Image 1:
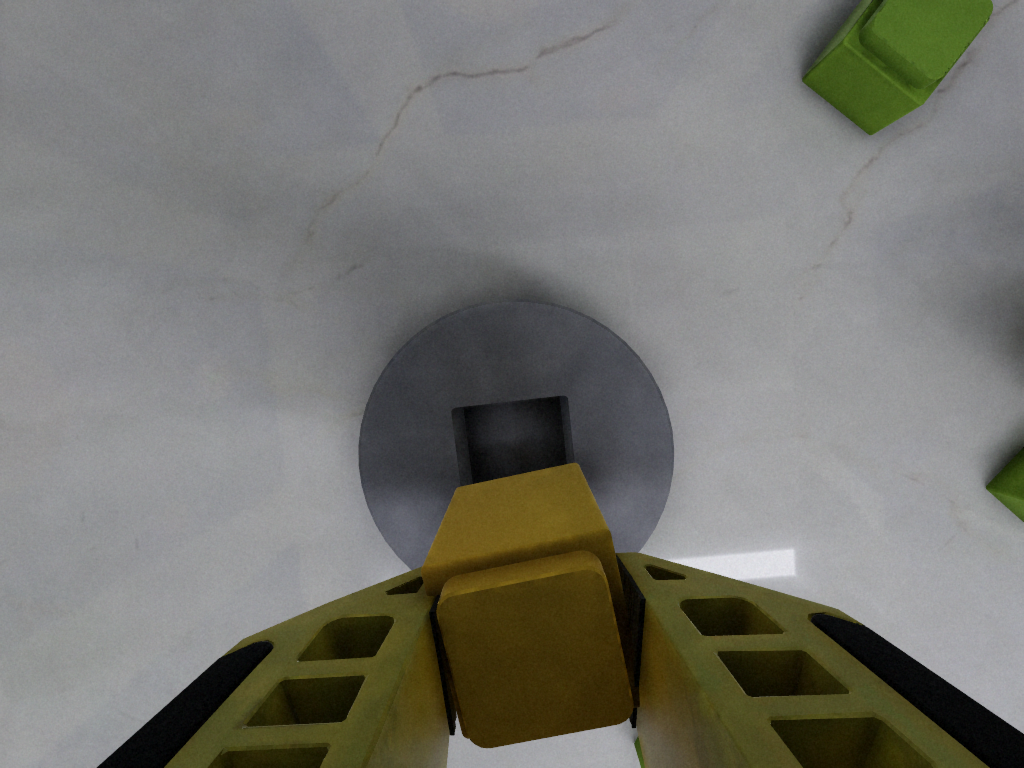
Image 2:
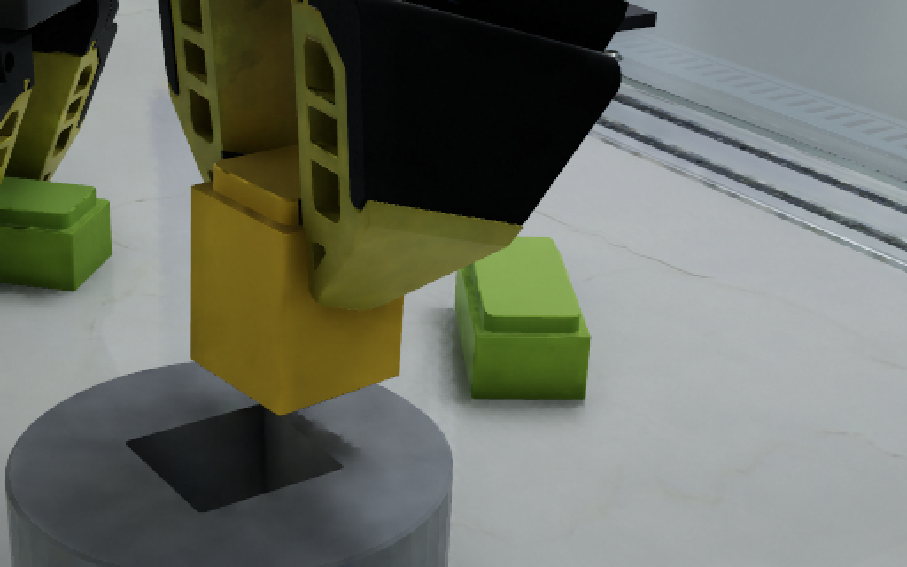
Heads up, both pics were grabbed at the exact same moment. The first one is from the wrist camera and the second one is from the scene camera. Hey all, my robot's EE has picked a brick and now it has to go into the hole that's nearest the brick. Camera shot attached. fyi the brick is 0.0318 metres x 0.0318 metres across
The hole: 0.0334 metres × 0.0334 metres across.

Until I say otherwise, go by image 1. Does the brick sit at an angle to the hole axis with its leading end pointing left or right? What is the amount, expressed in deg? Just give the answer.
1 deg right
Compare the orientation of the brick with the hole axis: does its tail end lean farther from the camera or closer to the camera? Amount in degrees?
1 deg farther
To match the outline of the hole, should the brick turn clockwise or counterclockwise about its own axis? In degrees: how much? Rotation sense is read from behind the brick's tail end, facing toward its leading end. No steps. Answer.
6 deg clockwise
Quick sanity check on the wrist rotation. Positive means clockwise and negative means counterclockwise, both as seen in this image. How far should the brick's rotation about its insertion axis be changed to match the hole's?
6°
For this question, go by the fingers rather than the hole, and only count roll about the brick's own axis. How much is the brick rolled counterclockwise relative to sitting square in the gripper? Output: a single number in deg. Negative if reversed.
10
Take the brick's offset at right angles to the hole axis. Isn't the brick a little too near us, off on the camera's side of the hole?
No
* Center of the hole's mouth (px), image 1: [515, 459]
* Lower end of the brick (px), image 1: [529, 534]
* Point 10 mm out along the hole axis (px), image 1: [515, 468]
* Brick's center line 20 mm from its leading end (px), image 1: [531, 577]
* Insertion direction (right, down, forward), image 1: [0.01, -0.08, 1.00]
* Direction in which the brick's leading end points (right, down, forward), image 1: [0.02, -0.10, 0.99]
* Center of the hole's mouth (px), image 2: [233, 454]
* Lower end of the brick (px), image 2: [294, 366]
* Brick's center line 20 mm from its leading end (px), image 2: [297, 278]
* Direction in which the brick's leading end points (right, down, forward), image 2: [-0.07, 0.92, 0.39]
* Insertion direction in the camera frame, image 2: [-0.05, 0.92, 0.39]
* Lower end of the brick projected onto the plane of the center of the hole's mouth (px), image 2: [294, 431]
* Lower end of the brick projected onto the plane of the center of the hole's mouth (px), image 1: [528, 511]
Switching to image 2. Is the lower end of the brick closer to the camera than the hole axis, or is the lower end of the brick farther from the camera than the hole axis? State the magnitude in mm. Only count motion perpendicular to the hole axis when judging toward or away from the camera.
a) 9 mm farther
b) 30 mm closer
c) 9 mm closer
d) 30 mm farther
a
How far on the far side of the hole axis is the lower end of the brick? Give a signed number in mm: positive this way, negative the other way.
9
